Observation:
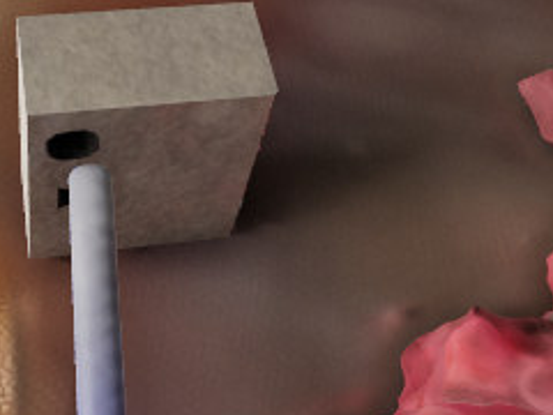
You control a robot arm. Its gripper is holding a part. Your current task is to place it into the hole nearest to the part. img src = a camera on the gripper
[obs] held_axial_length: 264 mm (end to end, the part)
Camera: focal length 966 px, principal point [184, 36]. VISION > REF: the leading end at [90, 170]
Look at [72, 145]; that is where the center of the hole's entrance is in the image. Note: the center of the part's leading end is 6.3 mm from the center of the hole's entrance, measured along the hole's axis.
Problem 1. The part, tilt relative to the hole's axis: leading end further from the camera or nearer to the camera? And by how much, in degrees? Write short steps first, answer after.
If it were straight, the part would be seen about 60° from end-on
It's seen about 67° from end-on
Its back end leans 67 - 60 = 7° further from the camera, so its leading end points nearer to the camera
=> 7° nearer
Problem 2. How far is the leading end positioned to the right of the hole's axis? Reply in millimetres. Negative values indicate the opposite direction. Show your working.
Leading end at [90, 170], hole at [72, 145]
Gap along the axis ≈ 6.3 mm
Pushed straight in, it lands at [85, 138]
Its miss has a component of 13.9 px to the right
Scale that way ≈ 6.08 px/mm
Offset = 13.9 / 6.08 = 2.3 mm
=> 2.3
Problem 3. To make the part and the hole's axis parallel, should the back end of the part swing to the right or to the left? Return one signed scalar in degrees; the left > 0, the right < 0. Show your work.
Leading end at [90, 170]
30 mm back along its center line: [99, 361]
If it were straight, that would be at [115, 352]
The difference has a component of 16.8 px to the left
At about 7.0 px/mm, that's 16.8 / 7.0 = 2.4 mm
Its back end leans asin(2.4 / 30) = 5° that way, so its leading end points to the right
=> -5
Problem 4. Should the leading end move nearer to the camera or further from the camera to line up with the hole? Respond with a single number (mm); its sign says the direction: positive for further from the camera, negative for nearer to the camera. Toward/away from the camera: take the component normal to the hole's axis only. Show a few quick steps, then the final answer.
Leading end at [90, 170], hole at [72, 145]
Gap along the axis ≈ 6.3 mm
Pushed straight in, it lands at [85, 138]
Its miss has a component of 5.4 px nearer to the camera
Scale that way ≈ 3.23 px/mm
Offset = 5.4 / 3.23 = 1.7 mm
=> 1.7
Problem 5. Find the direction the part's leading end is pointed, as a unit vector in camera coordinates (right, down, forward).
[-0.10, -0.85, 0.51]
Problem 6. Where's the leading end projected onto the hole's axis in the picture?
[76, 178]
